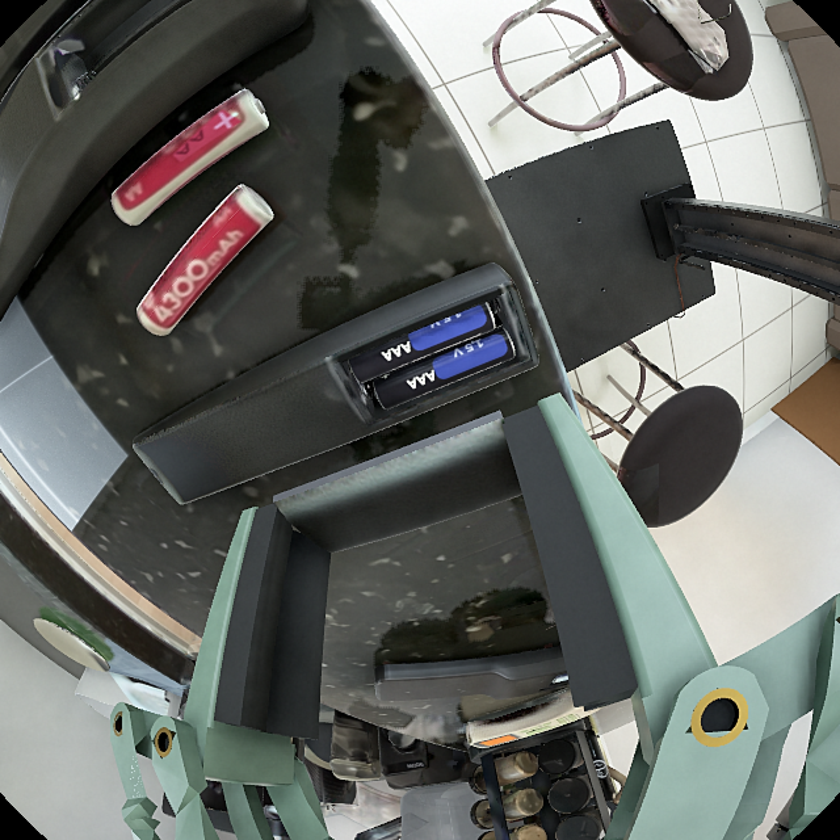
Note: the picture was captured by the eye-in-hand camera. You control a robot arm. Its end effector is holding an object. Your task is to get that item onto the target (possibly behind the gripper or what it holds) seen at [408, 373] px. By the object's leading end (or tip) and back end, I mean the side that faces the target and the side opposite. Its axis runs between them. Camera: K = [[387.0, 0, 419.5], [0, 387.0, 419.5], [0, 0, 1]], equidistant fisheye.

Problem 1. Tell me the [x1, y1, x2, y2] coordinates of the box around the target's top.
[269, 278, 542, 458]

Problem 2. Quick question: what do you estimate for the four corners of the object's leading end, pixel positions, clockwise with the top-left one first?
x=273, y=495, x=500, y=410, x=530, y=485, x=333, y=547

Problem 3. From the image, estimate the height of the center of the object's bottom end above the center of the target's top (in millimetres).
36.3

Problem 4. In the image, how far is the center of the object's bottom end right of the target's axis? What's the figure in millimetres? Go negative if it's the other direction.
-5.5

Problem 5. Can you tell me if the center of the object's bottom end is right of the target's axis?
no

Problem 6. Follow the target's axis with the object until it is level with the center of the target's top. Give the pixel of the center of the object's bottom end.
x=394, y=413

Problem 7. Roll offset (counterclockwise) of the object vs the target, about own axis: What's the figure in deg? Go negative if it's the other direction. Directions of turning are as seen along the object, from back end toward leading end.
+4.0

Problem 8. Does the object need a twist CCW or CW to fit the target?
It needs a 4.0° twist CW.

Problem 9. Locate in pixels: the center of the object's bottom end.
x=401, y=493

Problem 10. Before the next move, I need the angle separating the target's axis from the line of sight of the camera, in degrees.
22.9

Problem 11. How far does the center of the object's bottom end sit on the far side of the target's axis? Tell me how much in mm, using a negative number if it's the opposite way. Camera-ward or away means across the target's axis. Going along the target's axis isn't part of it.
+12.2

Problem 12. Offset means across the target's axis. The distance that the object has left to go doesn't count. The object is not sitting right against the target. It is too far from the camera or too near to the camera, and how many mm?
Too far from the camera, by 12.2 mm.

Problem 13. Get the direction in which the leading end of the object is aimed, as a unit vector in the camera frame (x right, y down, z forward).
[-0.05, -0.64, 0.77]

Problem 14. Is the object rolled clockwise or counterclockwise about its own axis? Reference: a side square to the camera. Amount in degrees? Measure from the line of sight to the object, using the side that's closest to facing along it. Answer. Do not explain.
26.6° counterclockwise

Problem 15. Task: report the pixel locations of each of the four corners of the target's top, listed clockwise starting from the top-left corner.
x=269, y=384, x=516, y=278, x=542, y=367, x=317, y=458

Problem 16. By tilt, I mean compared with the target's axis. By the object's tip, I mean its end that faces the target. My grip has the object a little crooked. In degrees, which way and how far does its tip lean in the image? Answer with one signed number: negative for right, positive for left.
-3.5°

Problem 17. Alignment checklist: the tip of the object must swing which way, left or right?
left

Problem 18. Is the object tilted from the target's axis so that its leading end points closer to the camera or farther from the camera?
closer

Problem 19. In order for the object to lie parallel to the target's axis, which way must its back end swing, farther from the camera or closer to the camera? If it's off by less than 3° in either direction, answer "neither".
closer

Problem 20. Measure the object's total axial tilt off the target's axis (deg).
10.5
